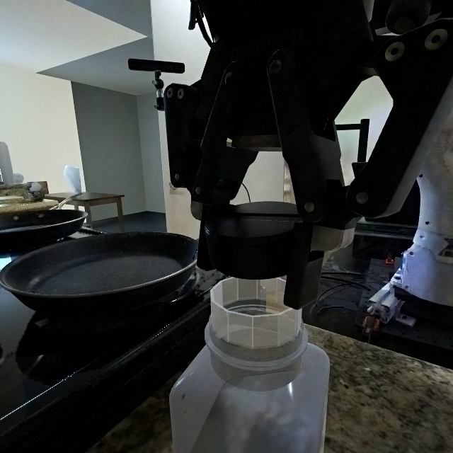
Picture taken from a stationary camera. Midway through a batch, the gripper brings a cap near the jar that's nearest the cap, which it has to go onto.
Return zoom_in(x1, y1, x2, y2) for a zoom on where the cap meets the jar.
zoom_in(160, 190, 310, 340)
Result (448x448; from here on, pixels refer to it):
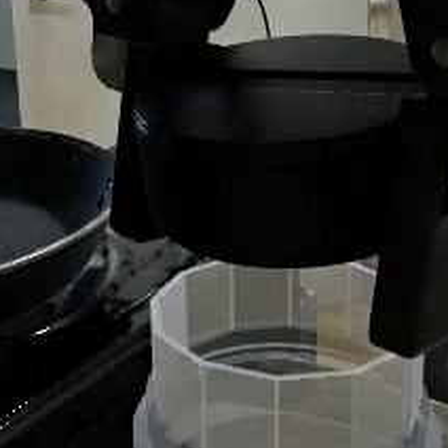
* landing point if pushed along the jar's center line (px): (297, 285)

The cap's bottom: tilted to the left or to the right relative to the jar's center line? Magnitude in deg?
5° right

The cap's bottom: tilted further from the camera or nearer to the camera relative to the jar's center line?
further

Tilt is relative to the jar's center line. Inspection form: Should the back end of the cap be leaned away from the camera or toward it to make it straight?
The back end should be leaned 9° away from the camera.
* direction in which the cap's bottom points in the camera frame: [0.12, 0.92, 0.36]
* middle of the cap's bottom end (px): (298, 188)
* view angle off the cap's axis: 63°
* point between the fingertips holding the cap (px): (272, 289)
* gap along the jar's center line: 1.9 cm

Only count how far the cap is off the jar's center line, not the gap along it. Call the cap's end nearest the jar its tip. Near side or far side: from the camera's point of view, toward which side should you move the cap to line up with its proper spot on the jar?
Near side

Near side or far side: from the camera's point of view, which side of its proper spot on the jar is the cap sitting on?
Far side
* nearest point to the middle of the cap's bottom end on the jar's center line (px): (284, 203)
